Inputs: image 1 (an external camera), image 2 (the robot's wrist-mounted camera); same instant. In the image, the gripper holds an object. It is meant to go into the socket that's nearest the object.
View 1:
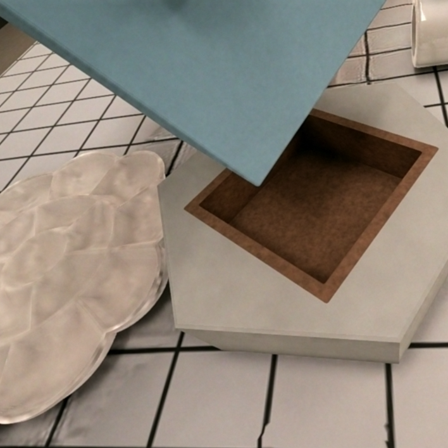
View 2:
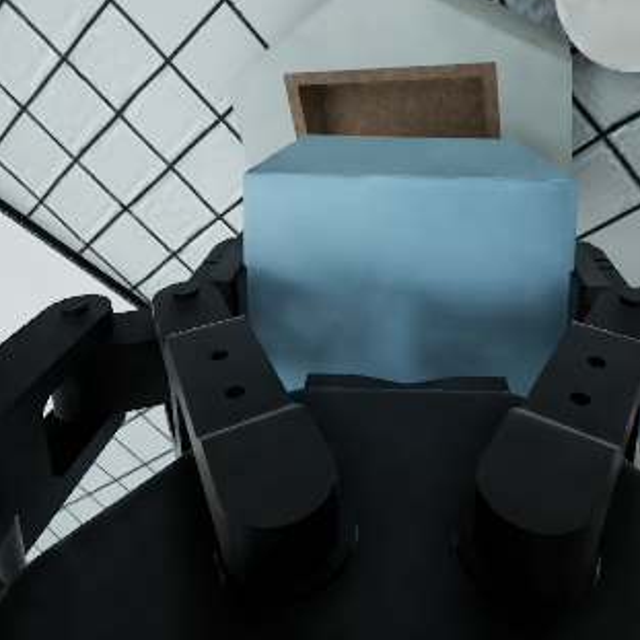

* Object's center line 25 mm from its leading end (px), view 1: (208, 13)
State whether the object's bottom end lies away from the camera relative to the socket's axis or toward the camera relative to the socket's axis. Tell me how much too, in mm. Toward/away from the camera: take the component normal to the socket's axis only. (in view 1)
Away, 14 mm
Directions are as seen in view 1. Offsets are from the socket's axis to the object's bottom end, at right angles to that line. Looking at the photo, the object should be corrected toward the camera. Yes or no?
Yes
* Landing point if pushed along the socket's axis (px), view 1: (296, 161)
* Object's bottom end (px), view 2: (407, 239)
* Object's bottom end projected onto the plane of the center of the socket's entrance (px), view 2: (428, 179)
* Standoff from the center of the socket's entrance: 42 mm
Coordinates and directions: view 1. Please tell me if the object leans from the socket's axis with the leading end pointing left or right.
Right
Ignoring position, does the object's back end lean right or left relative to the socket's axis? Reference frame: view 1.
Left
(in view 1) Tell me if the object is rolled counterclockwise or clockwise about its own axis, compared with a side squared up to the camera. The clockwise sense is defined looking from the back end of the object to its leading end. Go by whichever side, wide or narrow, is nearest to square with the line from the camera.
Counterclockwise
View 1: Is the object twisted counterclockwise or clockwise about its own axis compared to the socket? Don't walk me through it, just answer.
Clockwise
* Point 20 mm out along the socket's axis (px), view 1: (296, 144)
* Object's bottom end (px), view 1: (265, 76)
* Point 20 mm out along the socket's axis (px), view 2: (385, 190)
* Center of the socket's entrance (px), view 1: (307, 178)
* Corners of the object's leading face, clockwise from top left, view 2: (303, 134), (516, 139), (506, 340), (303, 333)
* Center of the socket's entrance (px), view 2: (397, 166)
